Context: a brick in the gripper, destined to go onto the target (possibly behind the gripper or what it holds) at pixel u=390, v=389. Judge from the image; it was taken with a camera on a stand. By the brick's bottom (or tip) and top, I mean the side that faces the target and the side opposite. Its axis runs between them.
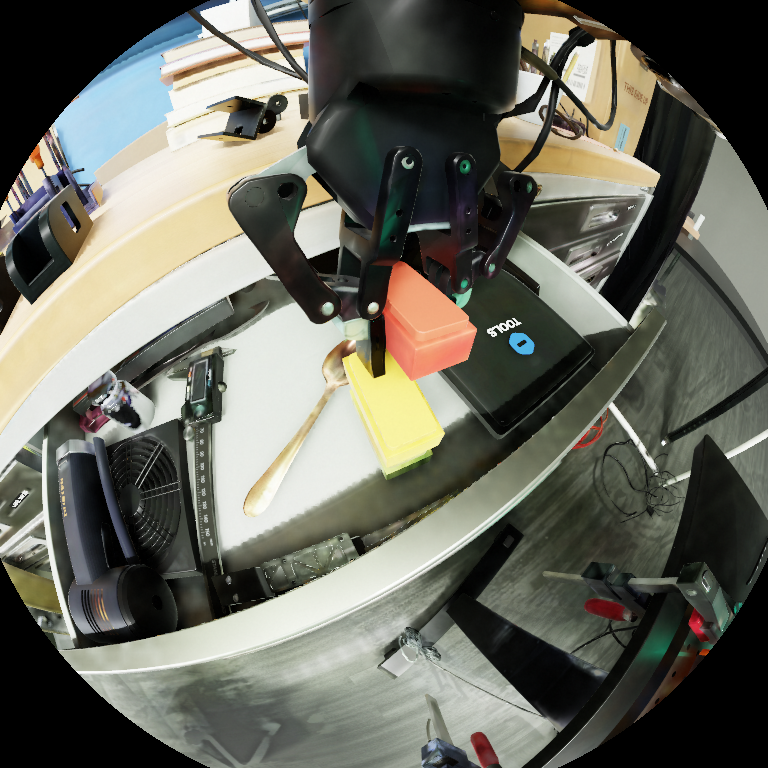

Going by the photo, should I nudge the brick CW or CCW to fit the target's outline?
Nudge it 3.7° CW.
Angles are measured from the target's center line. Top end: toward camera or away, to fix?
toward
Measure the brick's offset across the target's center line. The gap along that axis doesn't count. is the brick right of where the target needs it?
yes
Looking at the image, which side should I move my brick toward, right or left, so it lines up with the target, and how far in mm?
Left, 5.9 mm
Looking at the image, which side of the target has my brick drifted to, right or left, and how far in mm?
Right, 5.9 mm
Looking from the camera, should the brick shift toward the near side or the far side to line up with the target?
Near side
